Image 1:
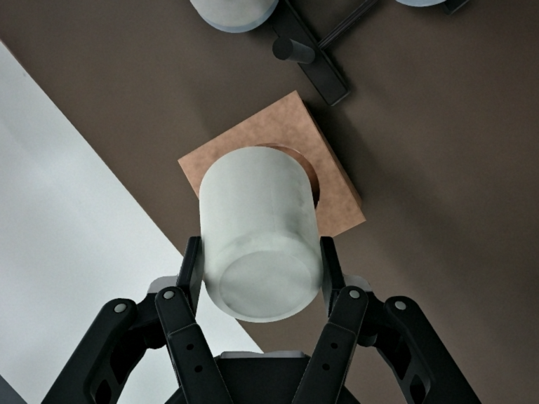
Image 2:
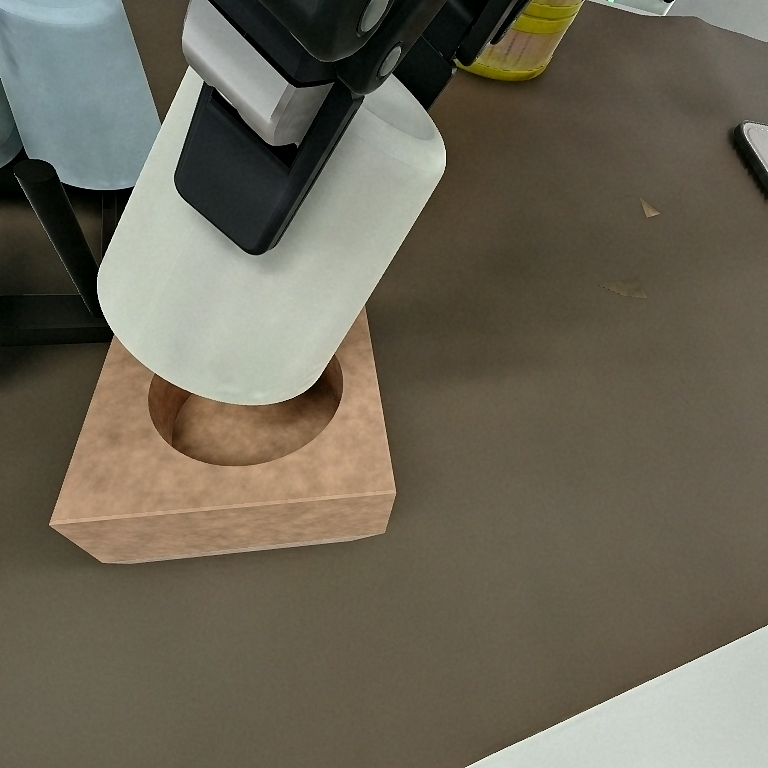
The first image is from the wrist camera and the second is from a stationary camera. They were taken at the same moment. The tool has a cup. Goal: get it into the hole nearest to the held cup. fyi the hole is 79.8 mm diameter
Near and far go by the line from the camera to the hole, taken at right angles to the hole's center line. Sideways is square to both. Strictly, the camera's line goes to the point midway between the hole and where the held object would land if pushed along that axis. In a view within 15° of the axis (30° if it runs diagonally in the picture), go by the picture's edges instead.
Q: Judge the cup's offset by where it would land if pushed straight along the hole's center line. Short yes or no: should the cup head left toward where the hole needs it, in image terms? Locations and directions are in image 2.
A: No
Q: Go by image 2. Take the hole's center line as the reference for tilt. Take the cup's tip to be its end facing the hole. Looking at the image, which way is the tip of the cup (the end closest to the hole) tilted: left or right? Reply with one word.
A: left
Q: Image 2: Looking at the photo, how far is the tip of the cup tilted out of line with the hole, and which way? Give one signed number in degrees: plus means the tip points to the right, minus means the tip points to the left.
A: -28.1°
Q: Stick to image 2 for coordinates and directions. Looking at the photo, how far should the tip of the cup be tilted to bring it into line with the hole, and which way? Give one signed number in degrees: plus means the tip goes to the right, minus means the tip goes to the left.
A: 28.1°
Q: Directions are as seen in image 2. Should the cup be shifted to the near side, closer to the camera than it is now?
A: No
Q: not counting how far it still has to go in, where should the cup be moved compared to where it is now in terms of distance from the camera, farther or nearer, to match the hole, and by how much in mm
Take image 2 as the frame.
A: farther, 3.6 mm
